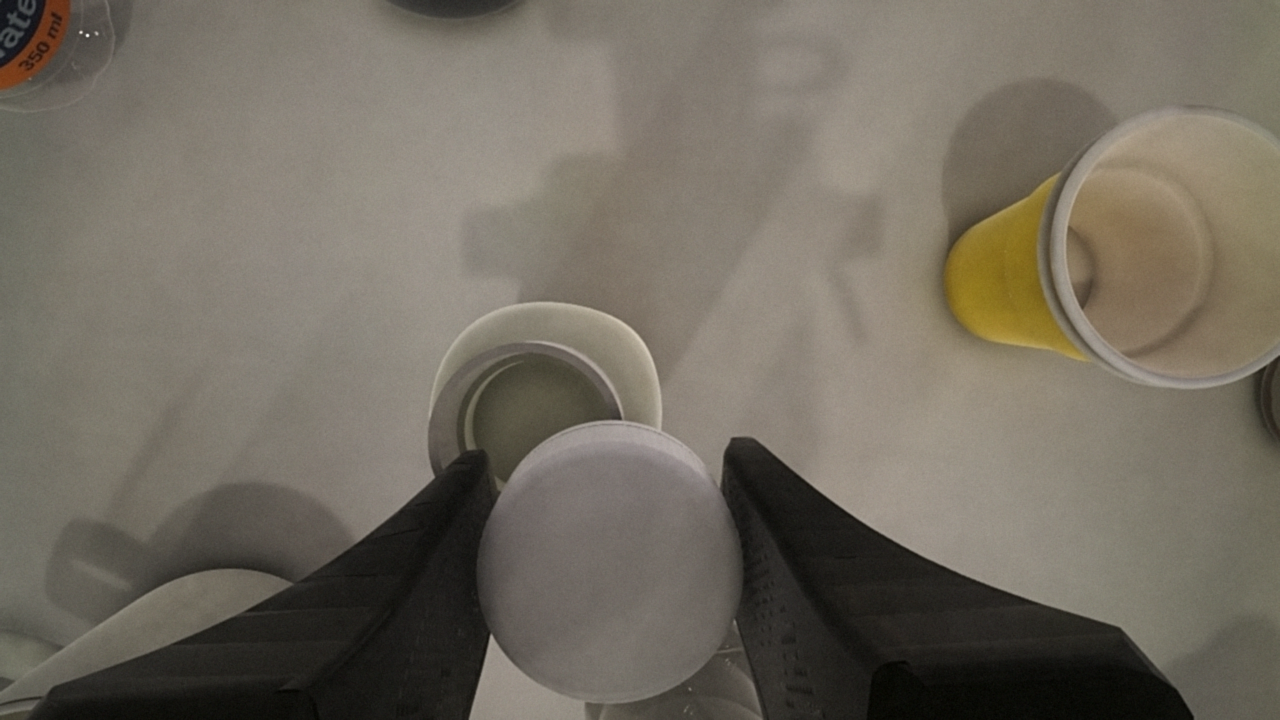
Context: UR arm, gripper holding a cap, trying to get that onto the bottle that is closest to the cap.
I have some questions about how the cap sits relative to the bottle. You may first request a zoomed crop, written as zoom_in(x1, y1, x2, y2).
zoom_in(330, 80, 970, 720)
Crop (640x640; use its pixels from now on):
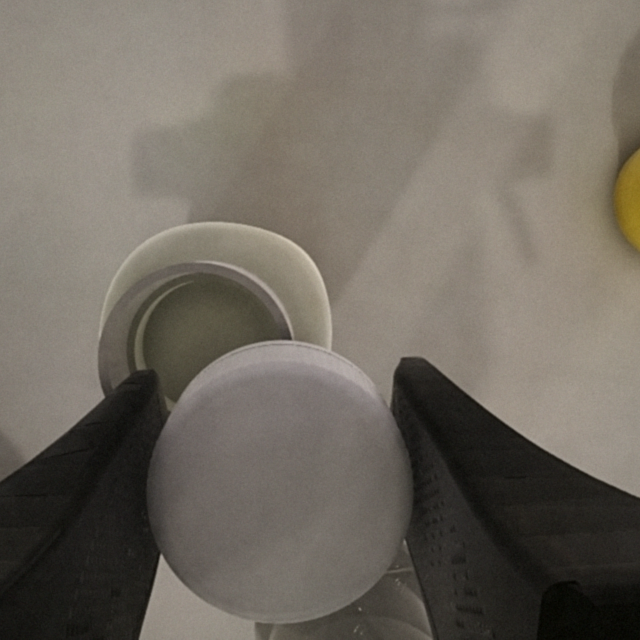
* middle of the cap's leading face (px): (281, 456)
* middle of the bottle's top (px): (196, 360)
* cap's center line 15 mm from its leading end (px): (281, 490)
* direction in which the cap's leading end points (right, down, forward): [-0.03, -0.07, 1.00]
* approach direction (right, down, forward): [-0.05, -0.01, 1.00]
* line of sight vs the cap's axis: 18 deg
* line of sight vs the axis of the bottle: 10 deg
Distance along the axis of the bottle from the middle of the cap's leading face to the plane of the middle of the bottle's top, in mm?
Hard to tell when looking along the axis: probably 0 to 12 mm. A look from the side would settle it.
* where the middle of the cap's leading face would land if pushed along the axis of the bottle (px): (281, 450)
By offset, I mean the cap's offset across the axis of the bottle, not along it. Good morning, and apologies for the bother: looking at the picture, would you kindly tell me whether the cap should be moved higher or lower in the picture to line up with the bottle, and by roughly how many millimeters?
Higher, by 16 mm
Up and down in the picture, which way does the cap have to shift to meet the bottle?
Up
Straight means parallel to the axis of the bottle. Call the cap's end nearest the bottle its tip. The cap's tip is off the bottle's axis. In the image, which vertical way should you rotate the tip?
Down
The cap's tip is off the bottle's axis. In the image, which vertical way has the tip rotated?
Up
